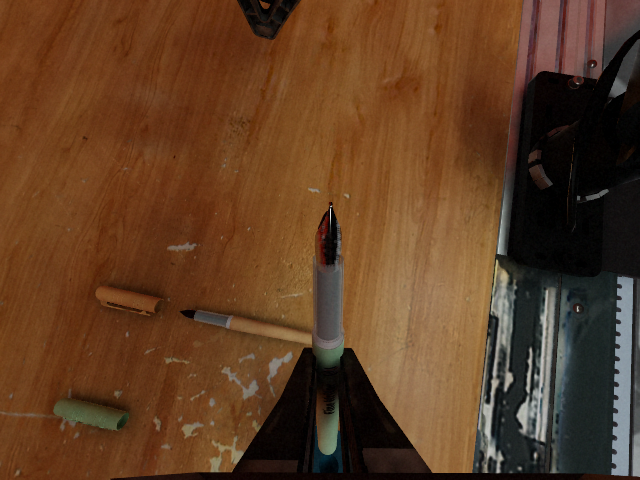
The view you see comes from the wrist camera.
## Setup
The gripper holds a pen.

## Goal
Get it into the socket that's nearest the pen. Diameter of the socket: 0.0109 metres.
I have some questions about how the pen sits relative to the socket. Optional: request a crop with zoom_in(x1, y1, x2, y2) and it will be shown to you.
zoom_in(280, 360, 400, 480)
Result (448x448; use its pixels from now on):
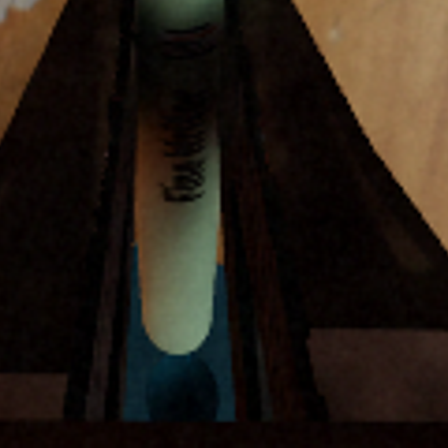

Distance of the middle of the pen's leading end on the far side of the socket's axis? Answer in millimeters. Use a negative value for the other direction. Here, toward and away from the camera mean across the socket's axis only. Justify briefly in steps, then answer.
Leading end at (176, 315), socket at (182, 396)
Gap along the axis ≈ 24.9 mm
Pushed straight in, it lands at (176, 412)
Its miss has a component of 16.8 px nearer to the camera
Scale that way ≈ 8.54 px/mm
Offset = 16.8 / 8.54 = 2.0 mm
Answer: -2.0

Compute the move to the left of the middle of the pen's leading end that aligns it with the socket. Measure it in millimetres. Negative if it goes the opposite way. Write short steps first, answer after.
Leading end at (176, 315), socket at (182, 396)
Gap along the axis ≈ 24.9 mm
Pushed straight in, it lands at (176, 412)
Its miss has a component of 5.6 px to the left
Scale that way ≈ 6.76 px/mm
Offset = 5.6 / 6.76 = 0.8 mm
Answer: -0.8

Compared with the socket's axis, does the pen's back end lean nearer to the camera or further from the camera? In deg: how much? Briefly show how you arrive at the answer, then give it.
If it were straight, the pen would be seen about 26° from end-on
It's seen about 22° from end-on
Its back end leans 26 - 22 = 4° nearer to the camera, so its leading end points further from the camera
Answer: nearer, 4 deg
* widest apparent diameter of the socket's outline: 92 px
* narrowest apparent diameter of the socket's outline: 73 px
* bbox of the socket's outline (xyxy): [145, 351, 218, 444]
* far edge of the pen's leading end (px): (177, 275)
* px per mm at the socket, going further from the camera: 8.4
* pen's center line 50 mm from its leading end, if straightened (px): (177, 63)
